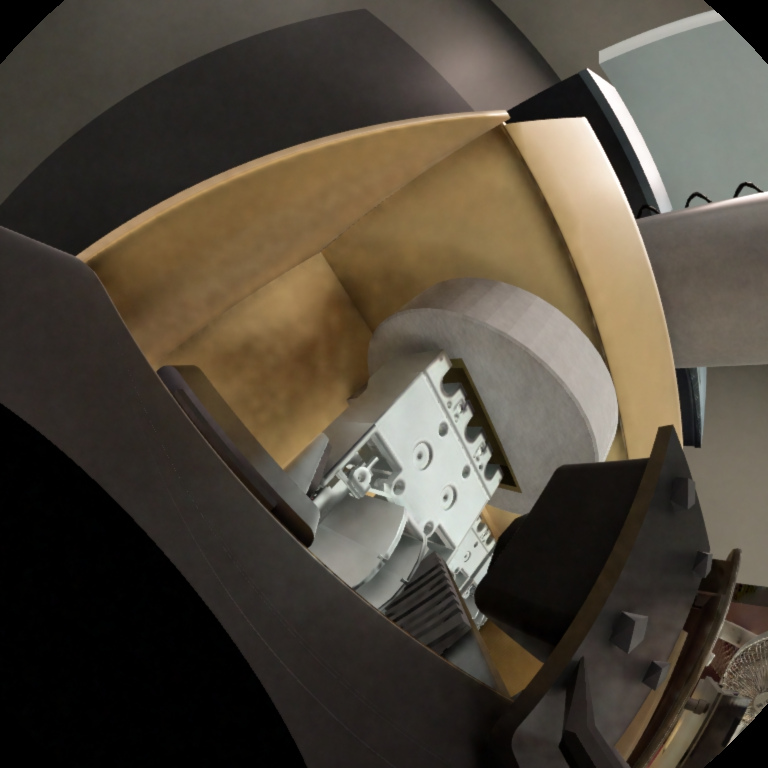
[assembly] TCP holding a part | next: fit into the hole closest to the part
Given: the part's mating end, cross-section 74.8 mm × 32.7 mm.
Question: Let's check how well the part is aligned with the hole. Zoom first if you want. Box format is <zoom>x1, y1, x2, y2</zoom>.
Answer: <zoom>200, 270, 550, 620</zoom>
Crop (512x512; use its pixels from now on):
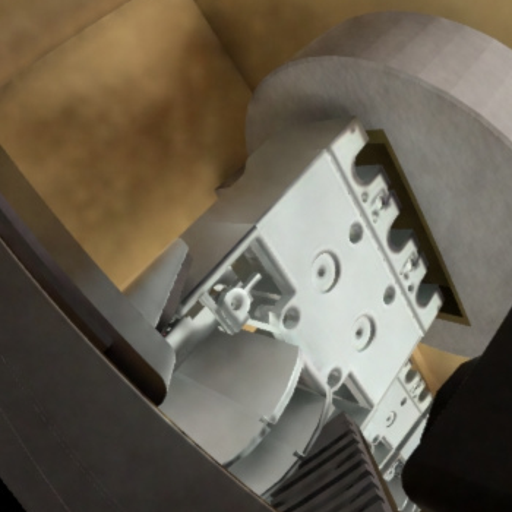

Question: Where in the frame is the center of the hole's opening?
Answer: (390, 236)

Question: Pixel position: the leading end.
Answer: (366, 218)

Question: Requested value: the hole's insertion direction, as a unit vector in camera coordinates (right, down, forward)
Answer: [0.66, -0.60, 0.45]

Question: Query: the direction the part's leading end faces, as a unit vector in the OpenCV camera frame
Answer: [0.60, -0.59, 0.54]

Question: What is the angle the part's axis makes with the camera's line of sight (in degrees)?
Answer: 54°

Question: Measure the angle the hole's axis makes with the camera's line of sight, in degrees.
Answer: 59°

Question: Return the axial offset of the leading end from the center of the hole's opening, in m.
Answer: 0.0044 m

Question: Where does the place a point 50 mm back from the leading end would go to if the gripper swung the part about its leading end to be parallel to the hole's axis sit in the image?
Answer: (265, 329)

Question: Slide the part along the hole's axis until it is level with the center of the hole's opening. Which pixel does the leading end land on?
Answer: (374, 209)

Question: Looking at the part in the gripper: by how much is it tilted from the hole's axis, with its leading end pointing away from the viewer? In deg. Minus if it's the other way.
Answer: 5

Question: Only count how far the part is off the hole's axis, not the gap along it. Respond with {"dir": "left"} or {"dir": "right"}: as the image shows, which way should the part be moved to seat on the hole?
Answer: {"dir": "right"}

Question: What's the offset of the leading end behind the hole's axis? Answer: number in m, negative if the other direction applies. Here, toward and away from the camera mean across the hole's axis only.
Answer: -0.0062

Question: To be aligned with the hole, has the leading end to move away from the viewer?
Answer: yes

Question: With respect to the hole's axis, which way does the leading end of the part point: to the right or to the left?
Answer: left

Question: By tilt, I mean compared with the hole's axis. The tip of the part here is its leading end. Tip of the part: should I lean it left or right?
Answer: Right.
